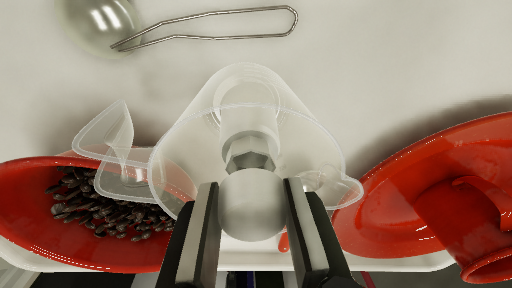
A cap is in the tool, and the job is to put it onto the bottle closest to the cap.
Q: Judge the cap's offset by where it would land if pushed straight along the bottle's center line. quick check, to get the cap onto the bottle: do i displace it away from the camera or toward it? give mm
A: toward the camera, 3 mm
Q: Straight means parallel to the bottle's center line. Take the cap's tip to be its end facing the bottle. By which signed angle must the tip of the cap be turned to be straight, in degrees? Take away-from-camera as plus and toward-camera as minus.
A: -4°
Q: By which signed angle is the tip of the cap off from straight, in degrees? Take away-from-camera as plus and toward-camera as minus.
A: +4°
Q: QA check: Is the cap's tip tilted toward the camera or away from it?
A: The tip is tilted 4° away from the camera.
